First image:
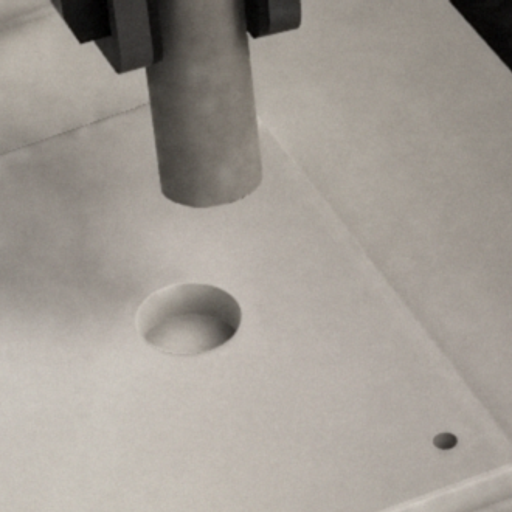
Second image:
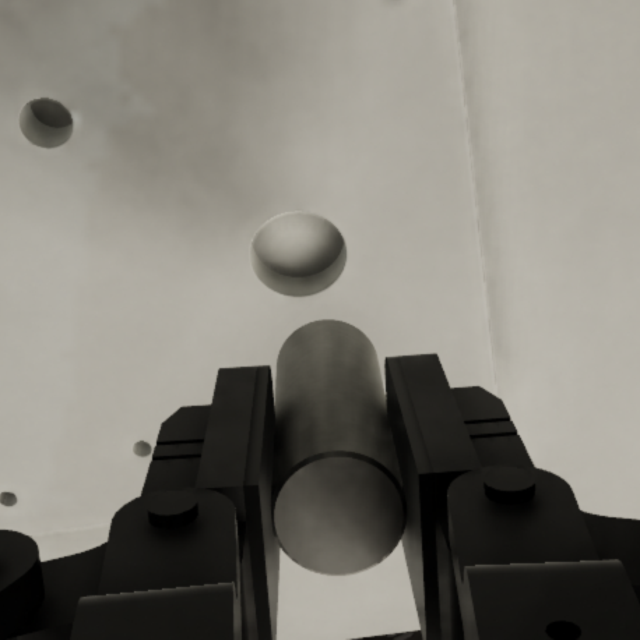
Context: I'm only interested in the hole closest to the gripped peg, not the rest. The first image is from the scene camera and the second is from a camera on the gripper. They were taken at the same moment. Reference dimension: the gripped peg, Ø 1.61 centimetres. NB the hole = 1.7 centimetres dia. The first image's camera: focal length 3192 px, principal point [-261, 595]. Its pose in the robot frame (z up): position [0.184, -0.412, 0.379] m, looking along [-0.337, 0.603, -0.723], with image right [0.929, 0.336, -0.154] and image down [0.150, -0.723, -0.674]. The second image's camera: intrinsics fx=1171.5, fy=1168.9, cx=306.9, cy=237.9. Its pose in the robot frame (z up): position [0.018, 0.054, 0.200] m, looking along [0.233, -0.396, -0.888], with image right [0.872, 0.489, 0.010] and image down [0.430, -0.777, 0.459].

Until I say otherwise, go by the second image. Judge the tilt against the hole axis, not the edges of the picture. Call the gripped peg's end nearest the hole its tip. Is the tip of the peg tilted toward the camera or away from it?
away

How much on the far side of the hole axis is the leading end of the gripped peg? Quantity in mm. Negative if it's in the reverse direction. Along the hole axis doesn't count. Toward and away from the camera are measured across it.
3.8

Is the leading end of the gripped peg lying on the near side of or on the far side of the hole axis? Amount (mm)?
far side, 3.8 mm
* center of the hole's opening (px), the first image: [188, 317]
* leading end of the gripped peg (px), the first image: [212, 184]
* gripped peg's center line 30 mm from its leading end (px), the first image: [191, 11]
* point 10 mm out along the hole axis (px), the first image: [185, 272]
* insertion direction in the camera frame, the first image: [0.15, 0.67, 0.72]
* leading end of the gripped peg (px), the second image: [327, 367]
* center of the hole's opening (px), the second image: [298, 255]
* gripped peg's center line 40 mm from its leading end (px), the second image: [336, 480]
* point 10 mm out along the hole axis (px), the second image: [298, 282]
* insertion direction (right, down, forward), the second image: [-0.01, -0.46, 0.89]
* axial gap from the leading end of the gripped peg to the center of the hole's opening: 30.6 mm
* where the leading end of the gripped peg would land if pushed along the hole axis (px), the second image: [323, 273]
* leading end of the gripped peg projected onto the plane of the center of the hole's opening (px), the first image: [220, 326]
